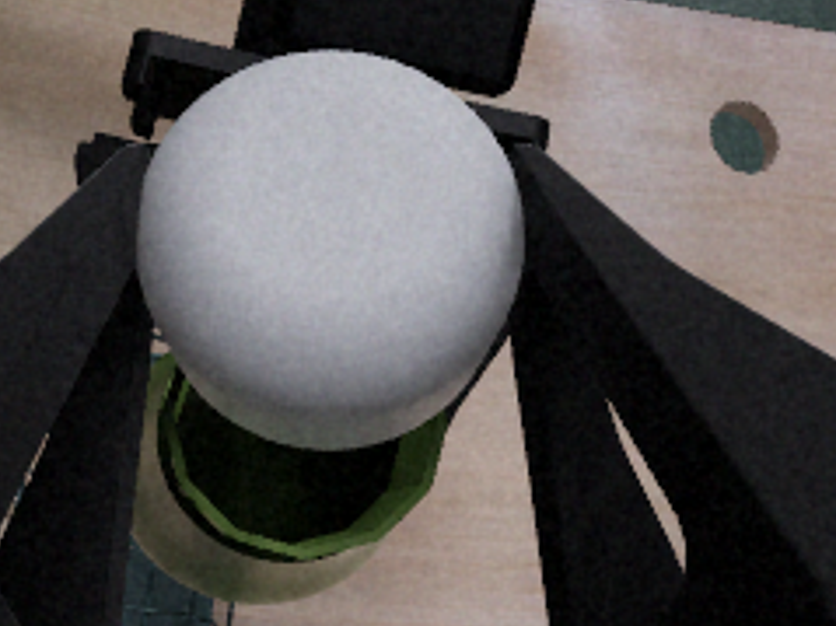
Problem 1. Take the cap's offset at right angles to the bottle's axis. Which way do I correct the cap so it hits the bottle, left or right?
left

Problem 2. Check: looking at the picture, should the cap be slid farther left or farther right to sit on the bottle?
Farther left

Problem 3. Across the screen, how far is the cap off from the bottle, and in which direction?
1.6 mm to the right

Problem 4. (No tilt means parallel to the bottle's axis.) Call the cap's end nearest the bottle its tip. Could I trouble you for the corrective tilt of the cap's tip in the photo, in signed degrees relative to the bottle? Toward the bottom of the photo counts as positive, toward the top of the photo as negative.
-5°

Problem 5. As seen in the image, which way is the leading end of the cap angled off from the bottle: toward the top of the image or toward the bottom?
bottom

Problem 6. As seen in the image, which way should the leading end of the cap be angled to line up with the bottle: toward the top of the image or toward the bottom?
top

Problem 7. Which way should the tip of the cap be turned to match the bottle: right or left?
Left

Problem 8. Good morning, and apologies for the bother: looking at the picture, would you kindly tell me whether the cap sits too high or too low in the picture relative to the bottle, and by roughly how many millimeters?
Too high, by 16.8 mm

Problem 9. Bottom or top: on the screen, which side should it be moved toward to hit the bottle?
bottom
